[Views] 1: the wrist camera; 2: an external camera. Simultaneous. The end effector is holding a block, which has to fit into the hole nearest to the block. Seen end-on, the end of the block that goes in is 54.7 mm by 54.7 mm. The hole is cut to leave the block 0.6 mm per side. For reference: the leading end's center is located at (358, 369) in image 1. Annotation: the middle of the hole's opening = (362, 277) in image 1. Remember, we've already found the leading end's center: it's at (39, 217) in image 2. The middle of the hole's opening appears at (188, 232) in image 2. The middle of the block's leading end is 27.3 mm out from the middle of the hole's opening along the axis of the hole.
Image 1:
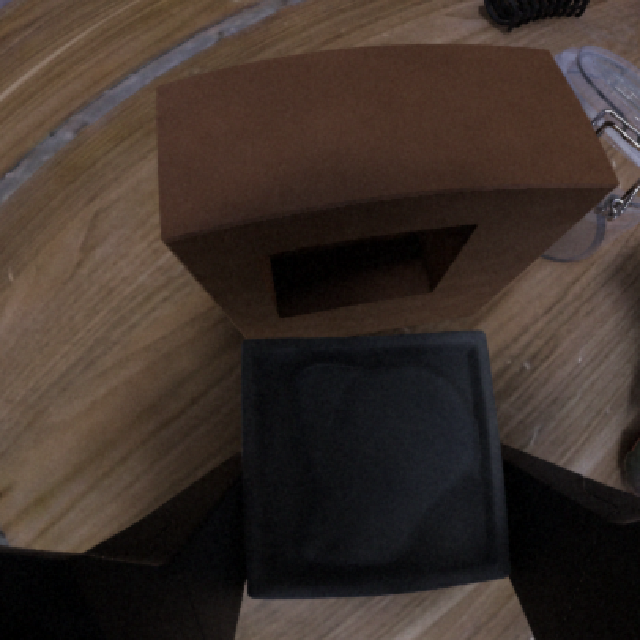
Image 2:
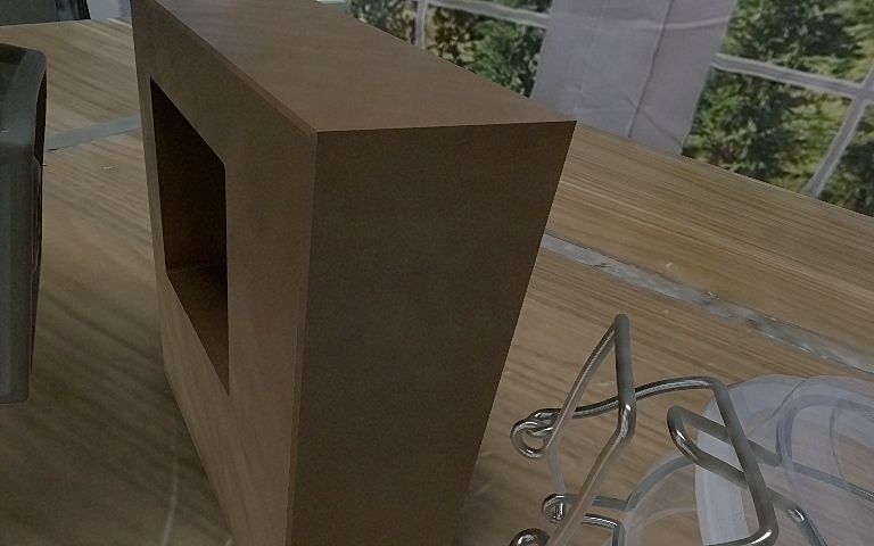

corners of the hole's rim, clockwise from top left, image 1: (253, 258), (479, 223), (432, 292), (280, 319)
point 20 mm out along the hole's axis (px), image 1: (376, 342)
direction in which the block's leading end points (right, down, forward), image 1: [-0.05, -0.97, 0.25]
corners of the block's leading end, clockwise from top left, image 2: (47, 50), (42, 260), (31, 406), (34, 143)
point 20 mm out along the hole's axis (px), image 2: (88, 245)
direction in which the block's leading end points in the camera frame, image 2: [0.84, 0.03, 0.54]
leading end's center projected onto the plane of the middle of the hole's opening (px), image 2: (179, 202)
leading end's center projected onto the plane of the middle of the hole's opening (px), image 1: (339, 276)
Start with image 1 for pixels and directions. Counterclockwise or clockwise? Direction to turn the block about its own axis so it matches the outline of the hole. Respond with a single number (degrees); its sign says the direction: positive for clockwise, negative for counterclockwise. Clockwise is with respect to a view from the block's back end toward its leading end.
-1
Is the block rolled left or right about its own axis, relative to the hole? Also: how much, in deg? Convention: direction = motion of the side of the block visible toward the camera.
1 degree right
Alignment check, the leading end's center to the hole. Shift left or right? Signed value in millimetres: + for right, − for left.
6
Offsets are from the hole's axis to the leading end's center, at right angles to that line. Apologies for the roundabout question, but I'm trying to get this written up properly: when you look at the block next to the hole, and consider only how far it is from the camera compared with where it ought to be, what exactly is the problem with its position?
It's too close to the camera
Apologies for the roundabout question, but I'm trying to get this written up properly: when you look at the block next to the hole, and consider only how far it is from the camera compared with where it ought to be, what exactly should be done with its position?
Move it farther from the camera
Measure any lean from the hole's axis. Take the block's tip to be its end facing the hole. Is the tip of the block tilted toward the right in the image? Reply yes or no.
yes
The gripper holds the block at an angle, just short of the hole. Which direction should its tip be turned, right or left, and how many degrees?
Left, 6 degrees
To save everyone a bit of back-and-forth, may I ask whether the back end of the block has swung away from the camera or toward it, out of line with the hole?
Toward
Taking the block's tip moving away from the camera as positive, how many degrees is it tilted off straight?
10°
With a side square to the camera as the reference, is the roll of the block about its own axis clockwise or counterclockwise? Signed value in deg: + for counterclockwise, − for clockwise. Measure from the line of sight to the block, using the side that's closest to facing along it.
-5
